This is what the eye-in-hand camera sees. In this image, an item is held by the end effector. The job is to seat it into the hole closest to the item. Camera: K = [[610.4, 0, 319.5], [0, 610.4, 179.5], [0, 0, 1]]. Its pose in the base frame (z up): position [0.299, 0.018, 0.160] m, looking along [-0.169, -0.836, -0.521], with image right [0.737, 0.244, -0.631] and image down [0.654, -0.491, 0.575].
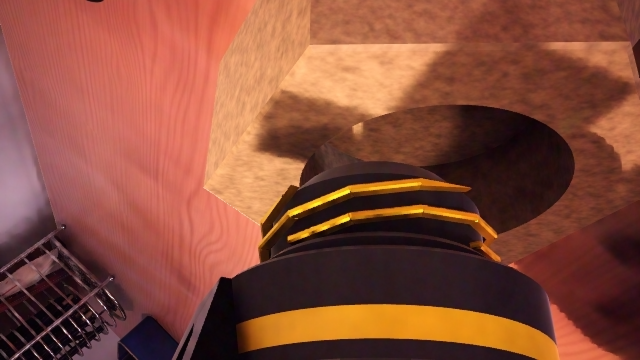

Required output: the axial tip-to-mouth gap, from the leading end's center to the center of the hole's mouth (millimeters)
8.5 mm
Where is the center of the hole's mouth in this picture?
(432, 188)
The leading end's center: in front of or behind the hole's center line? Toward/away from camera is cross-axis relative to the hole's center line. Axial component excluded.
In front
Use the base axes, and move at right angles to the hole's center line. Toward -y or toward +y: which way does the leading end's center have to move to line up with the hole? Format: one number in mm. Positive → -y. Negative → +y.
6.1
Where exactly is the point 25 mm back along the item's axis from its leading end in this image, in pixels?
(377, 342)
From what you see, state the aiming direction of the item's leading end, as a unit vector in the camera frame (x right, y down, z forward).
[0.03, -0.86, 0.51]
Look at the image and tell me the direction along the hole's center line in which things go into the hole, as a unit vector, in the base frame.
[-0.64, -0.02, -0.77]
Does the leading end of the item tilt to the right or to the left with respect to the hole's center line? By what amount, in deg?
Right, 1.0 deg
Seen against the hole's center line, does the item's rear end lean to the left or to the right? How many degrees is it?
Left, 1.0 deg
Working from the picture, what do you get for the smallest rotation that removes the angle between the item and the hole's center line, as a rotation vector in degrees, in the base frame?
[-1, 1, 1]
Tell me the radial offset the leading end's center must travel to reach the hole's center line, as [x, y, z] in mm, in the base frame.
[11.2, -6.1, -9.1]
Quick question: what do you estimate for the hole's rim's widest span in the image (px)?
276 px
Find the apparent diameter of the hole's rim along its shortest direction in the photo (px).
140 px
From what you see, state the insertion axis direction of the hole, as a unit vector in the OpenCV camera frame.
[0.01, -0.85, 0.53]
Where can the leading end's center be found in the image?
(374, 202)
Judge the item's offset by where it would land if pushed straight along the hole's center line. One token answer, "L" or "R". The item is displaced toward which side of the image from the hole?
L
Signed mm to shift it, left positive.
-10.9 mm
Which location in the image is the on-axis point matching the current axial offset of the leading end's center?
(436, 227)
